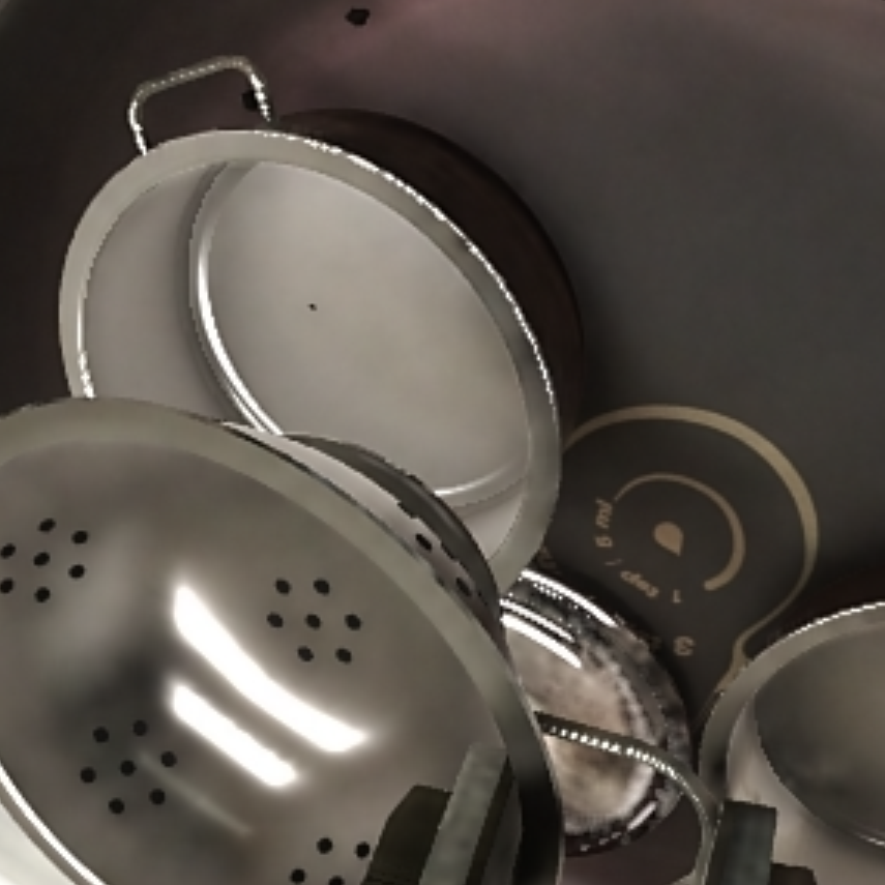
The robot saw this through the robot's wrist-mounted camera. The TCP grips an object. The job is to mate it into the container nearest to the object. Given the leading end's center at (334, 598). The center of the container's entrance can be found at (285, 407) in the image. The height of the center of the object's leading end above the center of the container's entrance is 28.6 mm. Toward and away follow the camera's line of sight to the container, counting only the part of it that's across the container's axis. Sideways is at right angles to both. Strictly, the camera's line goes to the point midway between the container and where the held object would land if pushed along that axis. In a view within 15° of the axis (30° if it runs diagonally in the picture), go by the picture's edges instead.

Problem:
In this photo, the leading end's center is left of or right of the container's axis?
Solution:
right

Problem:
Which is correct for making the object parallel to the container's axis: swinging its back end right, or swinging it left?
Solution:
right

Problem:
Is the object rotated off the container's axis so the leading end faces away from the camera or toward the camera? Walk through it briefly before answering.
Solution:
Leading end at (334, 598)
30 mm back along its center line: (235, 707)
If it were straight, that would be at (236, 722)
The difference has a component of 9.8 px toward the camera
At about 4.15 px/mm, that's 9.8 / 4.15 = 2.4 mm
Its back end leans asin(2.4 / 30) = 5° that way, so its leading end points away from the camera
So: away
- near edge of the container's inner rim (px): (424, 234)
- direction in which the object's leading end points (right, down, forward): [0.40, -0.35, 0.85]
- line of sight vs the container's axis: 43°
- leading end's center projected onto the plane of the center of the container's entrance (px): (409, 501)
